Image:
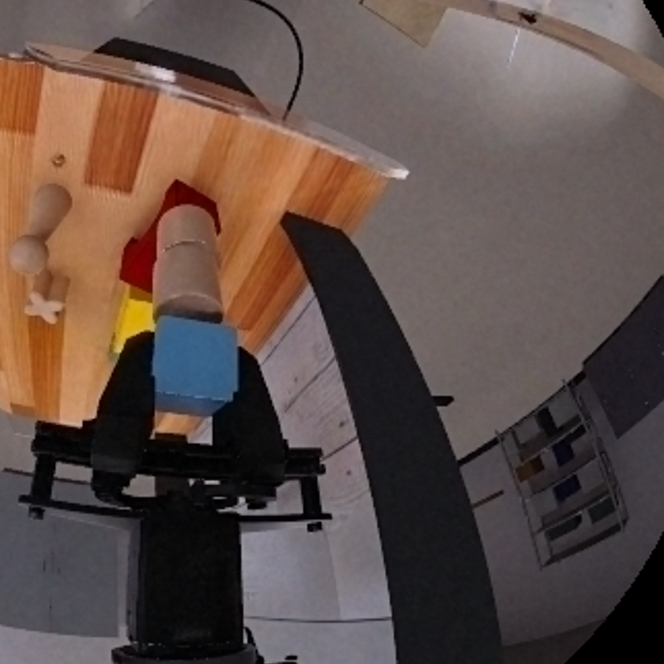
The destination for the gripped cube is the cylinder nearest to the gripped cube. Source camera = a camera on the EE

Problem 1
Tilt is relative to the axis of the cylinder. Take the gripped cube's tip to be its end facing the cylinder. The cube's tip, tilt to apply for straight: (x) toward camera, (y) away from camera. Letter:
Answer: y

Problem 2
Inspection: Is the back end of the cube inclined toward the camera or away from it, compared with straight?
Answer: The back end is inclined 12° away from the camera.

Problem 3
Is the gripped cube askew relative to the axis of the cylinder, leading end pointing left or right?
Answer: Right

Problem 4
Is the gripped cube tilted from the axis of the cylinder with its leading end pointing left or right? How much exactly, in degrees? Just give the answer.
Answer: Right, 7°

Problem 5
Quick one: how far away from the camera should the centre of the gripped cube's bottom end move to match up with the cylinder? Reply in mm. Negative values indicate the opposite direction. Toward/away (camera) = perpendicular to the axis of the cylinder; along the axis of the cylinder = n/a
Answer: -5.4

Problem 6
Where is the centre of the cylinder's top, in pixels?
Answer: [188, 319]

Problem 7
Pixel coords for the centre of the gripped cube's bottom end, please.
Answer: [189, 336]

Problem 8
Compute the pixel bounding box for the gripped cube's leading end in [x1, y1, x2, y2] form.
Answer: [148, 313, 237, 354]

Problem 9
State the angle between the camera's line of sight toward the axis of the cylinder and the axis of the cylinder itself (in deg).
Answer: 50°

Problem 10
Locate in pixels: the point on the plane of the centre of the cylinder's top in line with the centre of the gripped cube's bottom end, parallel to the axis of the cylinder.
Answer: [189, 327]
